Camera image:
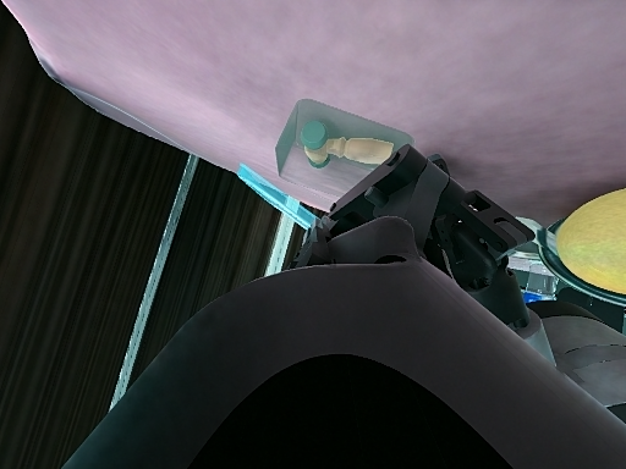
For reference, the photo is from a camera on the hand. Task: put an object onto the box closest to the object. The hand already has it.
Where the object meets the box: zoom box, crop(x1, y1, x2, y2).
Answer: crop(130, 50, 430, 350)
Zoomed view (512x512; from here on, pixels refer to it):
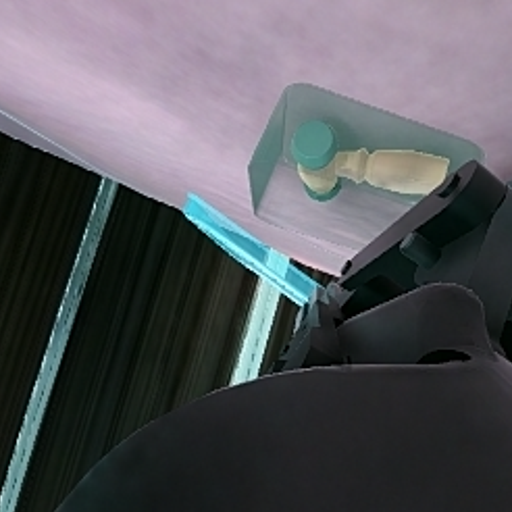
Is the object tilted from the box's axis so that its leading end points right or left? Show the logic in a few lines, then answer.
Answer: Leading end at (298, 281)
10 mm back along its center line: (289, 293)
If it were straight, that would be at (294, 296)
The difference has a component of 5.6 px left
At about 1.51 px/mm, that's 5.6 / 1.51 = 3.7 mm
Its tail end leans asin(3.7 / 10) = 22° that way, so its leading end points right
Final answer: Right
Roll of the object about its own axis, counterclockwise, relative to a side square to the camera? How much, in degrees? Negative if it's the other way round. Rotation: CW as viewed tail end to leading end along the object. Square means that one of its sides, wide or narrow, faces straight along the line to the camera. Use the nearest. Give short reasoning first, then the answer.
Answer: Across its leading end, its midline runs from (213, 220) to (386, 345)
Square to the camera, that would run from (209, 215) to (382, 344)
So it's rolled about 9° counterclockwise
Final answer: 9
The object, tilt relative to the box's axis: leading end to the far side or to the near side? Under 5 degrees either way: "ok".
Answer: ok
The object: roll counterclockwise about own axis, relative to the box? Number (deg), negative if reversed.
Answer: 10
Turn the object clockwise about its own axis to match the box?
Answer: Yes
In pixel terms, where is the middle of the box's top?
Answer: (351, 224)
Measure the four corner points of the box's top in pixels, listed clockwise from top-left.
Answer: (244, 151), (497, 232), (410, 265), (254, 219)
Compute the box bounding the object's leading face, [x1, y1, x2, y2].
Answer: [176, 181, 409, 350]
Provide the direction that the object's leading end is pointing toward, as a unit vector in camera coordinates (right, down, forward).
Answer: [0.59, -0.81, 0.03]
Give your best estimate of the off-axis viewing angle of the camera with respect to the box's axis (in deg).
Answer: 71 degrees
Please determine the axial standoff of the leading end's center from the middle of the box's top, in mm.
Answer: 44.1 mm
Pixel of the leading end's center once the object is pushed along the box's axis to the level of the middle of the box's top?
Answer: (315, 218)
